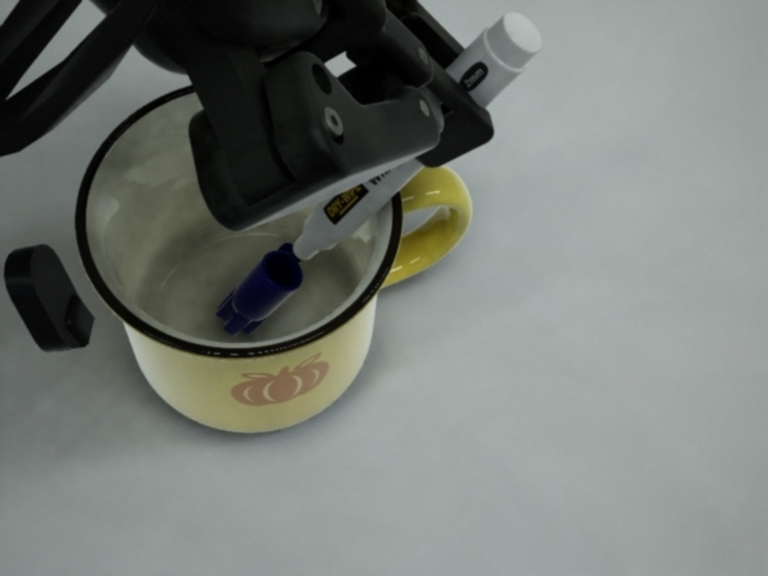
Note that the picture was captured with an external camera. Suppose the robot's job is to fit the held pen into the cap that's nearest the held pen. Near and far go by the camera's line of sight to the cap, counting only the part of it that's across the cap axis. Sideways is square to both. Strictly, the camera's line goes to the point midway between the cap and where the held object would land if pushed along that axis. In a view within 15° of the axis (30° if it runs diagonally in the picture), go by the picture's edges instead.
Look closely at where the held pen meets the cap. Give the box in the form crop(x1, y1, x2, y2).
crop(240, 200, 340, 300)
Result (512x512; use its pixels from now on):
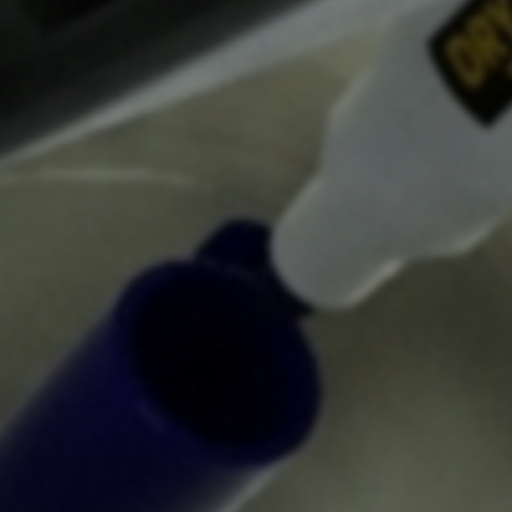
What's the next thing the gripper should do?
Shift the held pen 0.0028 m to the near side. Then push it straight in.
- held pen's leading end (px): (264, 314)
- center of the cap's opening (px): (219, 360)
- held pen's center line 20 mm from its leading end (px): (414, 165)
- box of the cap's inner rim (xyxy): [130, 272, 307, 448]
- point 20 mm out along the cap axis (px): (367, 212)
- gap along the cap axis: 0.0032 m
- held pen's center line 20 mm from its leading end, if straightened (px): (414, 164)
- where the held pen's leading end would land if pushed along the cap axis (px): (241, 337)
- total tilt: 0°
